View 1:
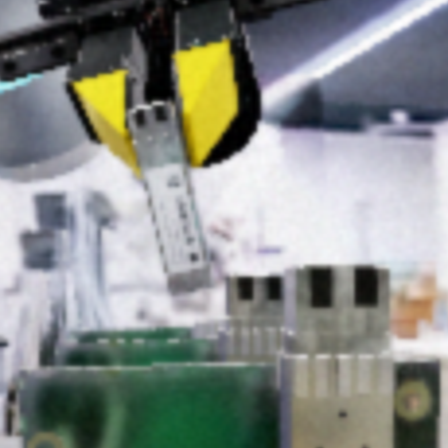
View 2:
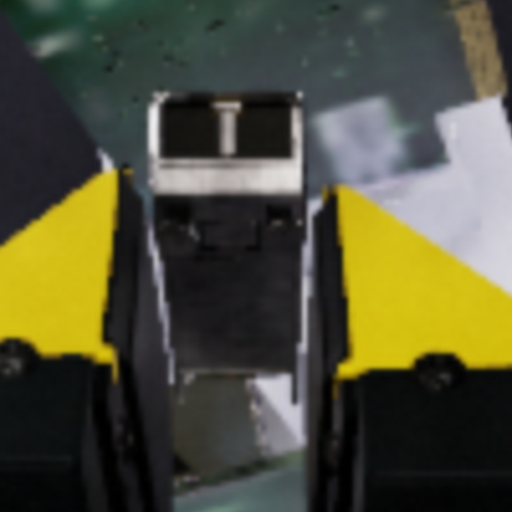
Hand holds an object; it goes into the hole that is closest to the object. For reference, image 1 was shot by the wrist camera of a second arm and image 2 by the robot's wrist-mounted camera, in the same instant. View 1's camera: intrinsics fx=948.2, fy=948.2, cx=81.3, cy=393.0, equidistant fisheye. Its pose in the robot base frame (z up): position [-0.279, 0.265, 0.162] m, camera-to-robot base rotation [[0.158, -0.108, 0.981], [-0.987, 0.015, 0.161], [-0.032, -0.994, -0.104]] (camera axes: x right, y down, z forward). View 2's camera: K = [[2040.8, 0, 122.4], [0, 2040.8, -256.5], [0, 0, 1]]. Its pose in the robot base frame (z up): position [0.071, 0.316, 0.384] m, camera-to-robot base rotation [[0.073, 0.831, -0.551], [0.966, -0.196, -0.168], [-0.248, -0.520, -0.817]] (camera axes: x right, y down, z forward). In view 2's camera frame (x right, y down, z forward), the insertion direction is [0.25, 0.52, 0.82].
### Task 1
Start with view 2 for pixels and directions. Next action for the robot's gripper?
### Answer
Swing the object's upper end 11° left and 5° down in the image, pivoting on its leading end. Twist it 12° counterclockwise, as seen from its upper end. Shift the object 7 mm left and 3 mm down in the image. Then push it straight in.
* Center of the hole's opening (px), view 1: [219, 320]
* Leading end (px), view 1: [193, 290]
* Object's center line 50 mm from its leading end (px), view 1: [155, 129]
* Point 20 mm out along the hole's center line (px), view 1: [217, 254]
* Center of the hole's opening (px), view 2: [191, 425]
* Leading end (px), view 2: [237, 370]
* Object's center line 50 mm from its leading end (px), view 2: [228, 168]
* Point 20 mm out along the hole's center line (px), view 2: [149, 378]
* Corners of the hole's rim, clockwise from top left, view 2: [124, 399], [241, 366], [260, 451], [141, 484]
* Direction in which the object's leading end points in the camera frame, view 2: [0.06, 0.61, 0.79]
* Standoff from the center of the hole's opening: 9 mm
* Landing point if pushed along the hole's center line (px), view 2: [253, 391]
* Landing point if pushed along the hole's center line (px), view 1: [194, 321]
